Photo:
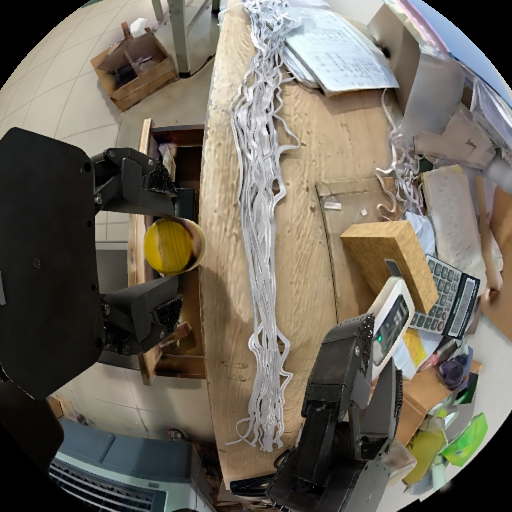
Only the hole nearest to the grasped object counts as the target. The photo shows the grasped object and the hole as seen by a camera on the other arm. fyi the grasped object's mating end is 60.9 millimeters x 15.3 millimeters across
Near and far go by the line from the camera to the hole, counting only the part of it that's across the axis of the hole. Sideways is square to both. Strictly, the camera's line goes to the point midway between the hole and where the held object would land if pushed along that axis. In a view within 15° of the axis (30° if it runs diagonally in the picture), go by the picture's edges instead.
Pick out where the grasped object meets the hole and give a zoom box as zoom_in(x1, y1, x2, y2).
zoom_in(320, 210, 470, 360)
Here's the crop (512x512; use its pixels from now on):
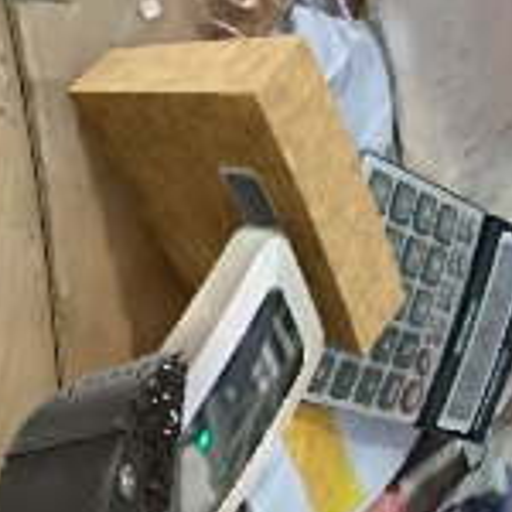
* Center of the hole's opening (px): (274, 248)
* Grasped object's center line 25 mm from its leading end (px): (257, 342)
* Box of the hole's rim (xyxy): [221, 171, 319, 318]
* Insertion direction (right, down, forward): [0.77, -0.64, 0.05]
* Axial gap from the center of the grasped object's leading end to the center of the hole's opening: 3.9 mm
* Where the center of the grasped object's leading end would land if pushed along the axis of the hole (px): (297, 273)
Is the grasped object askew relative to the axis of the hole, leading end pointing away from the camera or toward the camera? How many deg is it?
Away, 9°
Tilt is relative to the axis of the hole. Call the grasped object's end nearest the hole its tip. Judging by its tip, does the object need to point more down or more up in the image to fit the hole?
down
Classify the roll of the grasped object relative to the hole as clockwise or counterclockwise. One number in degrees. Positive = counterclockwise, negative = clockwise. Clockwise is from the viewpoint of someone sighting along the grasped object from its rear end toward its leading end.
-2
